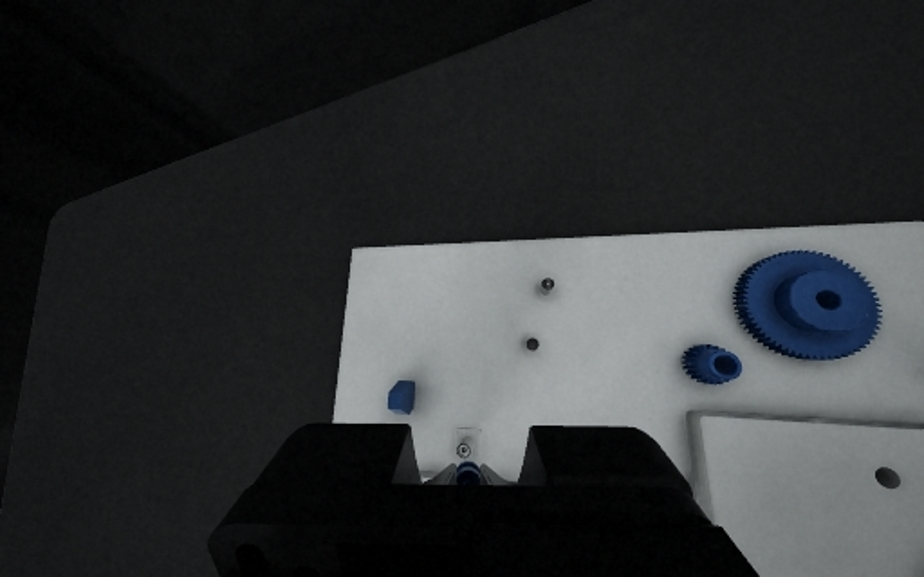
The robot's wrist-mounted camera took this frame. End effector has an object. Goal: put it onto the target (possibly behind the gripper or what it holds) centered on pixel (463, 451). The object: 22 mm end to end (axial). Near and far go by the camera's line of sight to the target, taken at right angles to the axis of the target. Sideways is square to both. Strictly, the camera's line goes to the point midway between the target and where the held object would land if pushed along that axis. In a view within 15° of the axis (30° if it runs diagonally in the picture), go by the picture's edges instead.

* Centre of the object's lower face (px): (468, 476)
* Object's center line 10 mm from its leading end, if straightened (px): (464, 484)

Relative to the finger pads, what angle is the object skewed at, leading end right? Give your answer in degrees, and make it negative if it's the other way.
0

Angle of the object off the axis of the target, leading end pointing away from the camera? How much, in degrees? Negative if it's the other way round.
10

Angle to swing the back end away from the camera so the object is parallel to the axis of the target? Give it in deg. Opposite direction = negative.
10
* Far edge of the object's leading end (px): (461, 490)
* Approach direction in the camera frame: [0.20, 0.21, 0.96]

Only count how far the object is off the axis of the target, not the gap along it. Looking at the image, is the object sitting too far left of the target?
No

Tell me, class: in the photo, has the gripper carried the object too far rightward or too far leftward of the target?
It has carried it too far rightward.

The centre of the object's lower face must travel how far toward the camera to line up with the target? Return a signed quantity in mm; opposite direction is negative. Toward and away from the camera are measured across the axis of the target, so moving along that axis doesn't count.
1
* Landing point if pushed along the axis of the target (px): (474, 461)
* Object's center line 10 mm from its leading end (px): (468, 482)
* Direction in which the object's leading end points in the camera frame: [0.03, 0.31, 0.95]
